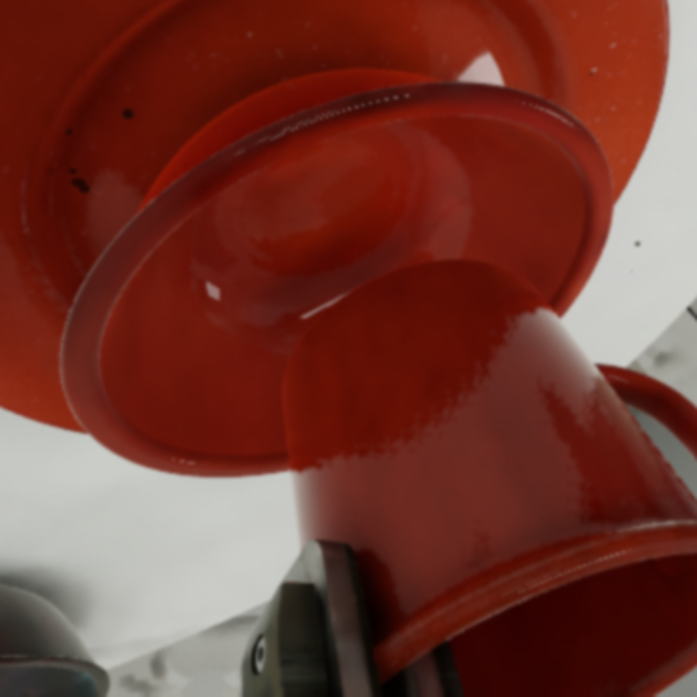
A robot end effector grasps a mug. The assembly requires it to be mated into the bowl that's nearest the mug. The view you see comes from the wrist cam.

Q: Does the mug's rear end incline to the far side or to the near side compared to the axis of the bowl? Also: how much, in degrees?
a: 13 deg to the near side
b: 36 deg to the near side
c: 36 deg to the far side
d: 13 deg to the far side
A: a
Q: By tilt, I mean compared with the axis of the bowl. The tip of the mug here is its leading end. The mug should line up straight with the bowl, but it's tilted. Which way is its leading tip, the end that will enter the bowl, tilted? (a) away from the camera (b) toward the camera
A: a
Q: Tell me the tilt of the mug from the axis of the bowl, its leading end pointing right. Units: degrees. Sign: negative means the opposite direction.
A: 3
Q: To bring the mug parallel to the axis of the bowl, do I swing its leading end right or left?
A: Left
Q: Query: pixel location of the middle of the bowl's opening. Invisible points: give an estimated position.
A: (378, 328)
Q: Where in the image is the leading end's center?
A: (420, 366)
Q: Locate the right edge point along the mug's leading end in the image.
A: (544, 311)
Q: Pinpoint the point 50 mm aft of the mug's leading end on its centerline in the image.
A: (487, 528)
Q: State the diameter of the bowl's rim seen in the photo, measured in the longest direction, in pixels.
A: 533 px
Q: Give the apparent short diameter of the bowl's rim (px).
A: 292 px
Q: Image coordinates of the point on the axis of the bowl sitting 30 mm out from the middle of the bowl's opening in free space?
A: (418, 414)
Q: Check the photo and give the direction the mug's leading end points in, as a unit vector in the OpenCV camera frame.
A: [-0.28, -0.57, 0.77]
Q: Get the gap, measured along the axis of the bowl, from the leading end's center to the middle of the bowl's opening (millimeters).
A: 17.2 mm
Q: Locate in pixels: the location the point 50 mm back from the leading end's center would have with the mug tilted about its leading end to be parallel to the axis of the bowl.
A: (505, 538)
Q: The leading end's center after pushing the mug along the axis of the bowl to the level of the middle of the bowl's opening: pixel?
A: (397, 320)
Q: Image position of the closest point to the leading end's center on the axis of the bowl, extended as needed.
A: (399, 375)
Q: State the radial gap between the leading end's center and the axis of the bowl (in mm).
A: 6.5 mm
